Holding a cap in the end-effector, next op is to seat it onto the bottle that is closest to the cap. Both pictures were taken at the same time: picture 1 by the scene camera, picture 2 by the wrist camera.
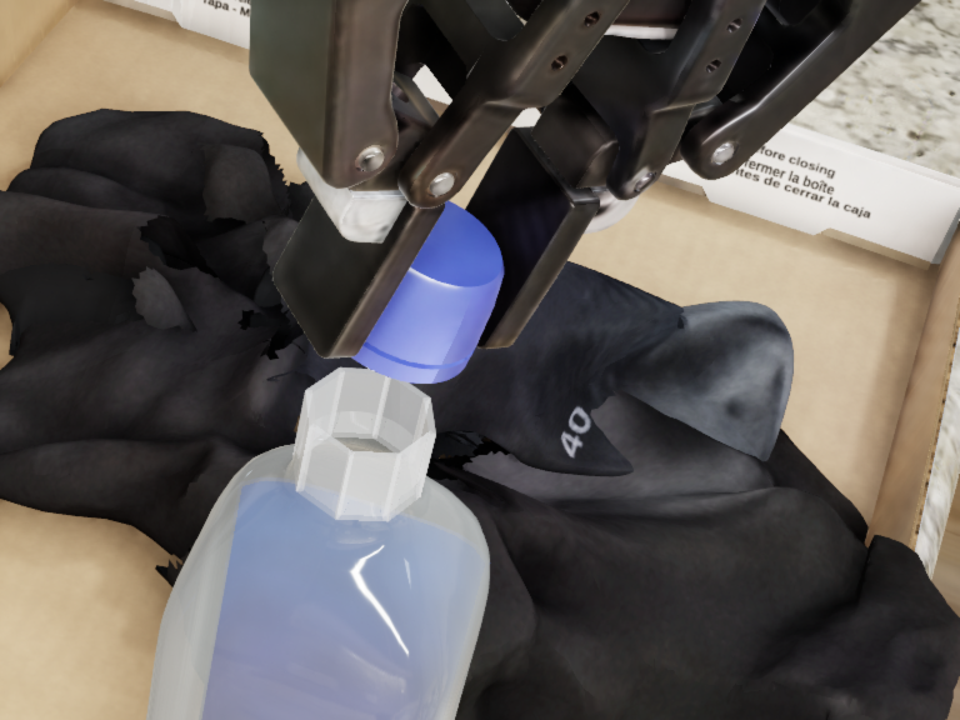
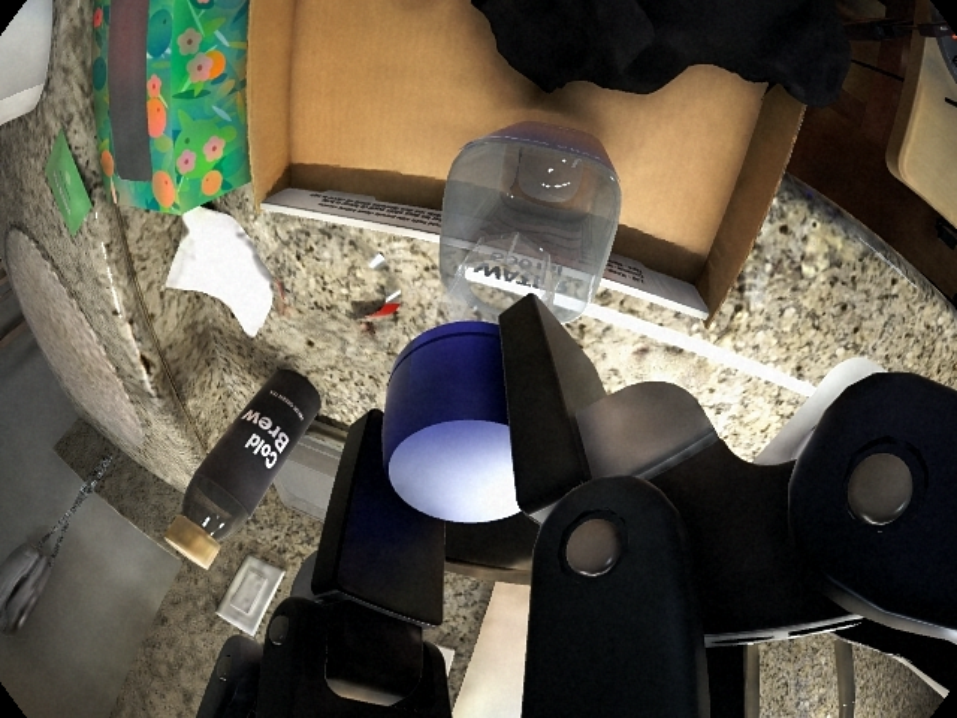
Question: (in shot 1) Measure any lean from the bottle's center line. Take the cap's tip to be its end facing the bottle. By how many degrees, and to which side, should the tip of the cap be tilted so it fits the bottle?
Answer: 13° to the right
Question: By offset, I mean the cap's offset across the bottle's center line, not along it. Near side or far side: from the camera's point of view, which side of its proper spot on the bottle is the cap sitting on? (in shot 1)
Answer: Near side
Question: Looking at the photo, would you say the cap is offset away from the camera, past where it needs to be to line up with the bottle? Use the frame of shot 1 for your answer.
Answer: No
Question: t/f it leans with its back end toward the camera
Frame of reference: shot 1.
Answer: false
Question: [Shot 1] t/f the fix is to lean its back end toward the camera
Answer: true
